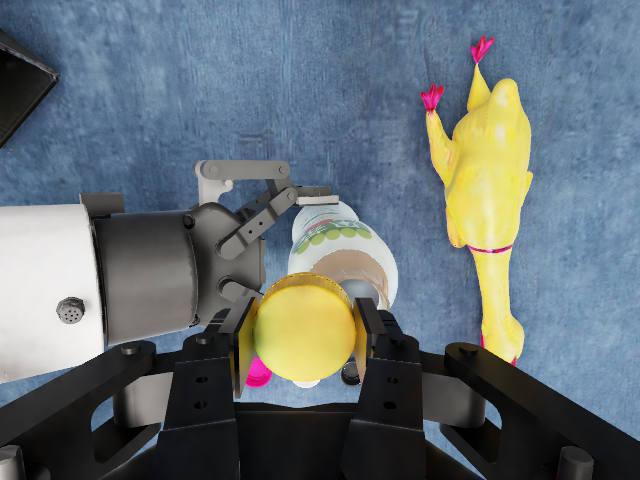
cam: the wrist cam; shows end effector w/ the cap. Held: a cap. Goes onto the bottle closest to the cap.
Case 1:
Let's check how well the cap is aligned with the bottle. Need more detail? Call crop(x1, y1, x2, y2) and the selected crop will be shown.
crop(160, 130, 450, 420)
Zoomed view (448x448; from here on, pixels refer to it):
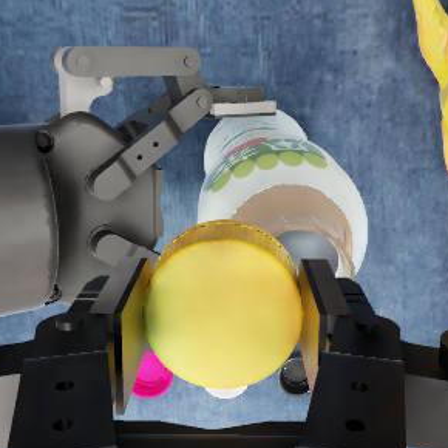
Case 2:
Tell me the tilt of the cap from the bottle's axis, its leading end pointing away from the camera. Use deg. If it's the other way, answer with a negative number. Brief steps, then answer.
Leading end at [224, 290]
10 mm back along its center line: [223, 305]
If it were straight, that would be at [226, 305]
The difference has a component of 0.8 px toward the camera
At about 3.77 px/mm, that's 0.8 / 3.77 = 0.2 mm
Its rear end leans asin(0.2 / 10) = 1° that way, so its leading end points away from the camera
Answer: 1
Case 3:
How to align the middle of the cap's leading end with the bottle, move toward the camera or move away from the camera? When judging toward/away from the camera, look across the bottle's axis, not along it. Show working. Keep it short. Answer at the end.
Leading end at [224, 290], bottle at [299, 279]
Gap along the axis ≈ 15.2 mm
Pushed straight on, it lands at [223, 270]
Its miss has a component of 28.1 px toward the camera
Scale that way ≈ 3.24 px/mm
Offset = 28.1 / 3.24 = 8.7 mm
Answer: Away
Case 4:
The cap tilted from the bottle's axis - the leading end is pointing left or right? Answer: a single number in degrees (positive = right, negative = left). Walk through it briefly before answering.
Leading end at [224, 290]
10 mm back along its center line: [223, 305]
If it were straight, that would be at [226, 305]
The difference has a component of 2.3 px left
At about 4.03 px/mm, that's 2.3 / 4.03 = 0.6 mm
Its rear end leans asin(0.6 / 10) = 3° that way, so its leading end points right
Answer: 3
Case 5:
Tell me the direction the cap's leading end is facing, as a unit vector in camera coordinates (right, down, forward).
[-0.01, -0.18, 0.98]
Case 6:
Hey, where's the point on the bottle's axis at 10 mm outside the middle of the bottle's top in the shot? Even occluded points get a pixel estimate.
[304, 293]
